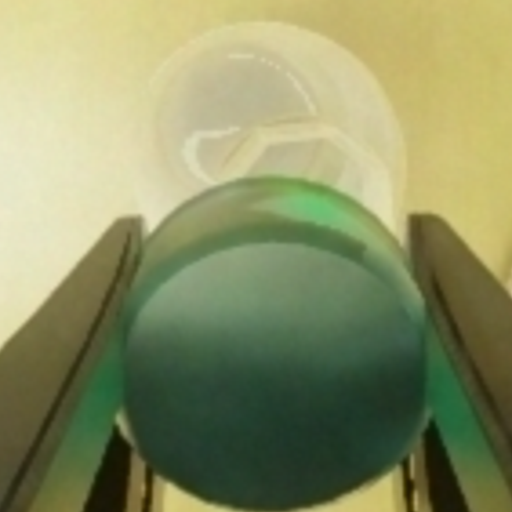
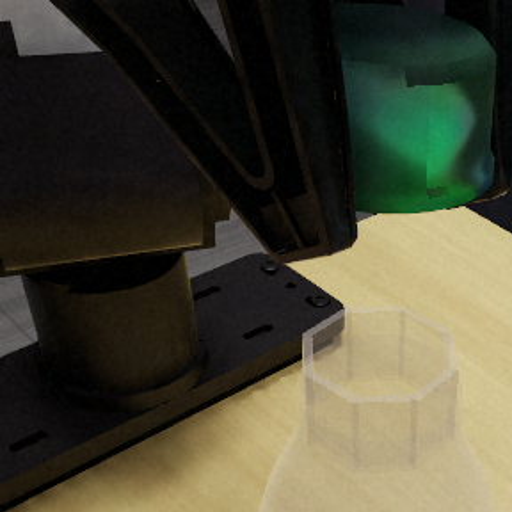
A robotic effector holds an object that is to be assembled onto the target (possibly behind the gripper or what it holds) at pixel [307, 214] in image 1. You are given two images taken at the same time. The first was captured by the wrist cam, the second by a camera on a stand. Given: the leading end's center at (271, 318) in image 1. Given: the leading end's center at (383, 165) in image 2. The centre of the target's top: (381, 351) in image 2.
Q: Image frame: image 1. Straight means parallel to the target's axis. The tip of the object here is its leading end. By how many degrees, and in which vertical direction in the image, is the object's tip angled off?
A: 4° up

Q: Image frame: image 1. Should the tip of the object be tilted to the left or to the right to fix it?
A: The tip should be tilted to the left.

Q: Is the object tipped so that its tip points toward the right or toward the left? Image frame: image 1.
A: Its tip points toward the right.

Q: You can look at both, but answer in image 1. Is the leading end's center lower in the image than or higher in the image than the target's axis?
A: Lower
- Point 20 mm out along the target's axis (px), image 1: (328, 240)
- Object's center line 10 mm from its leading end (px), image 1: (273, 351)
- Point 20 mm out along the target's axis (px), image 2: (381, 241)
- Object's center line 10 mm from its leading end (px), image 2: (383, 96)
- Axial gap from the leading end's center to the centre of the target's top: 26.5 mm
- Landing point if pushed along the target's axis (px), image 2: (381, 312)
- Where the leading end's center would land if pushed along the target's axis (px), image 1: (256, 267)

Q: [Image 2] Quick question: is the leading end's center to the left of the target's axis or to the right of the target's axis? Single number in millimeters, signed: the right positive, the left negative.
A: 0.1
